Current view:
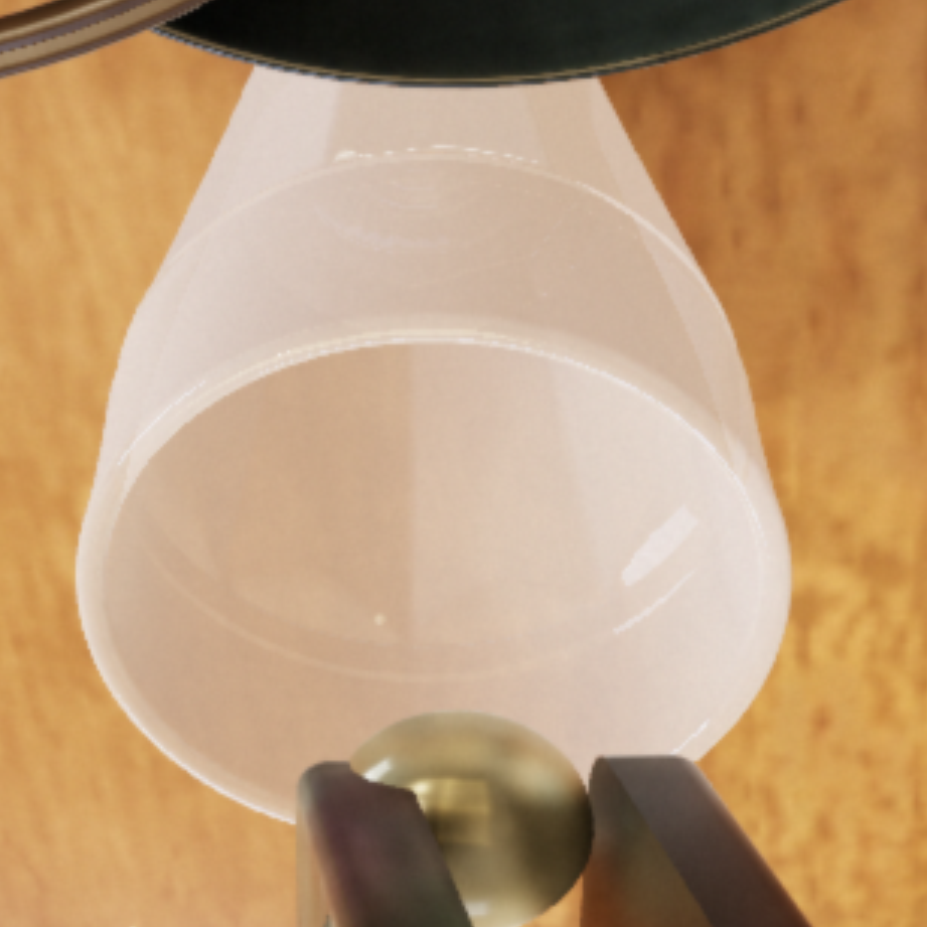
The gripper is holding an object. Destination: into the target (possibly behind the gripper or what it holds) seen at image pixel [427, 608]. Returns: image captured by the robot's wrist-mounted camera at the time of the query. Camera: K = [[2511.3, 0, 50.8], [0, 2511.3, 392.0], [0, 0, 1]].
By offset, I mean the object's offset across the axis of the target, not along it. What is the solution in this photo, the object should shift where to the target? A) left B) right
A

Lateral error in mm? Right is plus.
2 mm

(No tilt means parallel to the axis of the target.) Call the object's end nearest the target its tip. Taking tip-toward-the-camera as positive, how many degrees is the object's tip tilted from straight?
-3 degrees

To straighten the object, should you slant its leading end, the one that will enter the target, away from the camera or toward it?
toward

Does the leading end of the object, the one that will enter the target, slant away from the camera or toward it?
away
